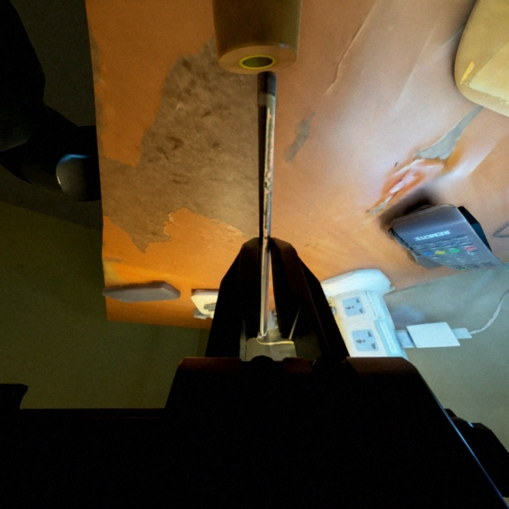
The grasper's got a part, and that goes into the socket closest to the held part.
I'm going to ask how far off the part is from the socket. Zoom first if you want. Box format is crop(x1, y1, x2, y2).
crop(210, 20, 370, 180)
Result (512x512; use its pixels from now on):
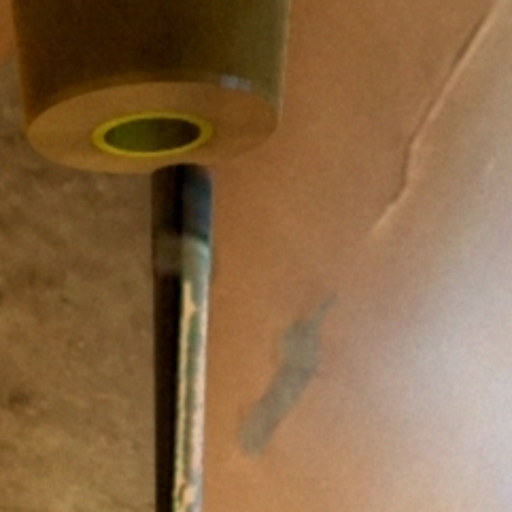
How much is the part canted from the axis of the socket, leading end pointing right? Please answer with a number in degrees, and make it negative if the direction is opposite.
0
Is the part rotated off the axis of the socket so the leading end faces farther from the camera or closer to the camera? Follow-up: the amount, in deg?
Farther, 2 degrees
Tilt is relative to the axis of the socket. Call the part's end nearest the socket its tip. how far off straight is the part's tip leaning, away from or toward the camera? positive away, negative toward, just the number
+2°
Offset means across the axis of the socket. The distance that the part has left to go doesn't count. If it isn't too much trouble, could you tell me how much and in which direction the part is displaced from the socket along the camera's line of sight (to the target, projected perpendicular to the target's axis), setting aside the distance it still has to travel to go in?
2.7 mm toward the camera
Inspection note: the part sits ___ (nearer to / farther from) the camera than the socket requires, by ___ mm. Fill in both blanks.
Nearer to, 2.7 mm
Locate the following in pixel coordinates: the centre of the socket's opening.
x=152, y=136
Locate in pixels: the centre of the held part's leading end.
x=181, y=174
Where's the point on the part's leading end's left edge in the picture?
x=150, y=176
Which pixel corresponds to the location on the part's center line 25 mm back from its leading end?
x=178, y=432
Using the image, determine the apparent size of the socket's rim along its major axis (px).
98 px
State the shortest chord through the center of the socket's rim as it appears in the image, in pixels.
35 px
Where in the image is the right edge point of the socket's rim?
x=201, y=132
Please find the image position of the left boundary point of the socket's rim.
x=103, y=139
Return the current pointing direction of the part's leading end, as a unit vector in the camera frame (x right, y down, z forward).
[-0.03, -0.82, -0.56]
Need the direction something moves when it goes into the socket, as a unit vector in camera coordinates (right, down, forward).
[-0.04, -0.80, -0.60]
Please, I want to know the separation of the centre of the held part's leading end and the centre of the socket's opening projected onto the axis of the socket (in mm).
3.7 mm
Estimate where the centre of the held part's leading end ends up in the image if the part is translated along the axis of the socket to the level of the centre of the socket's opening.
x=182, y=125
